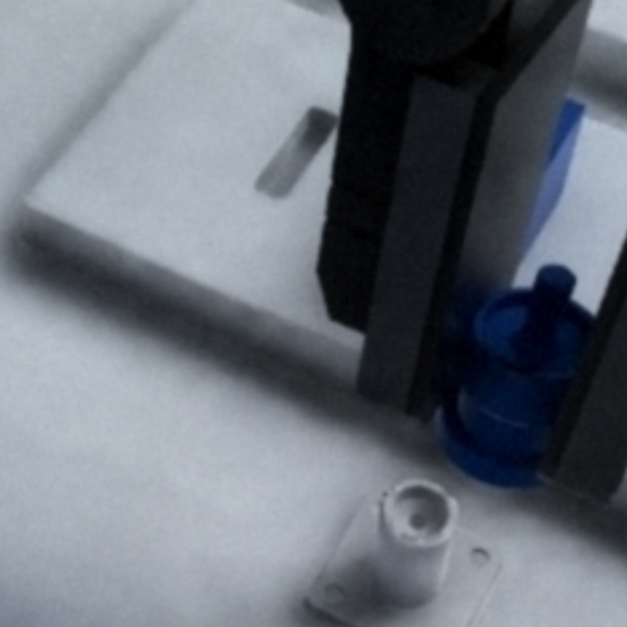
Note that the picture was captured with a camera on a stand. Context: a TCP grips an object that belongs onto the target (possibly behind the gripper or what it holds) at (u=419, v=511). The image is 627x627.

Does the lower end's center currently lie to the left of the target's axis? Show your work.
Lower end at [504, 438], target at [419, 511]
Gap along the axis ≈ 15.8 mm
Pushed straight on, it lands at [482, 517]
Its miss has a component of 62.4 px to the right
Scale that way ≈ 9.57 px/mm
Offset = 62.4 / 9.57 = 6.5 mm
So: No
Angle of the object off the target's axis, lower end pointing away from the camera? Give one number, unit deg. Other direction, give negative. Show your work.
If it were straight, the object would be seen about 33° from end-on
It's seen about 44° from end-on
Its back end leans 44 - 33 = 11° further from the camera, so its lower end points nearer to the camera
So: -11
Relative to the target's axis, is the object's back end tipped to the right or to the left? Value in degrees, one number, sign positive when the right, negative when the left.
2
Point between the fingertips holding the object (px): [535, 337]
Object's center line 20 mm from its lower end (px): [553, 288]
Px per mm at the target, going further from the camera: 8.1
